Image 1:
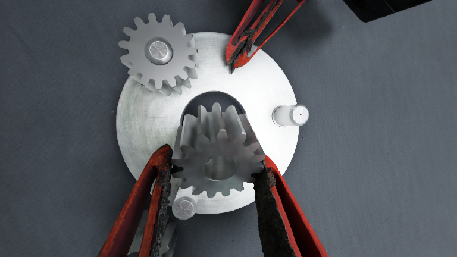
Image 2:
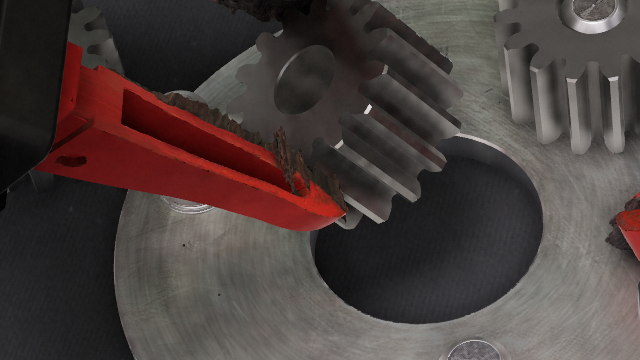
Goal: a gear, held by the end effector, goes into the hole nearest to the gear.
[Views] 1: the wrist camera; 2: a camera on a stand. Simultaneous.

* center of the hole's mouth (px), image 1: (215, 125)
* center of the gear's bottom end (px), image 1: (215, 136)
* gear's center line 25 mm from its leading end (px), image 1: (220, 169)
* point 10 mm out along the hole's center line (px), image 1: (216, 125)
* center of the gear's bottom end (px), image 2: (381, 136)
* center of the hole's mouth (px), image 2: (425, 224)
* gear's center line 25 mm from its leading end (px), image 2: (305, 80)
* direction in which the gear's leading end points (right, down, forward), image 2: [0.63, 0.43, 0.65]
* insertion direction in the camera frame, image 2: [0.15, 0.61, 0.78]
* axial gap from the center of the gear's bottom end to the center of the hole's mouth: 29.4 mm
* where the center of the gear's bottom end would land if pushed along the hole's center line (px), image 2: (398, 221)
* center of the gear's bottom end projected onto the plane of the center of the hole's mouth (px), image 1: (212, 132)
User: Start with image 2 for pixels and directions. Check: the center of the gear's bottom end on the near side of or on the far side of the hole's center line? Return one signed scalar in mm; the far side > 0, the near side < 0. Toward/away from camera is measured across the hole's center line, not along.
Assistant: 2.2
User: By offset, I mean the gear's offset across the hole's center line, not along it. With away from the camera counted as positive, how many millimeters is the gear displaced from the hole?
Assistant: 2.2 mm
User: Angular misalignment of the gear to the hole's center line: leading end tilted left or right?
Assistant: right
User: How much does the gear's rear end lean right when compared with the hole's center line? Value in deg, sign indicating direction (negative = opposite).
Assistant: -31
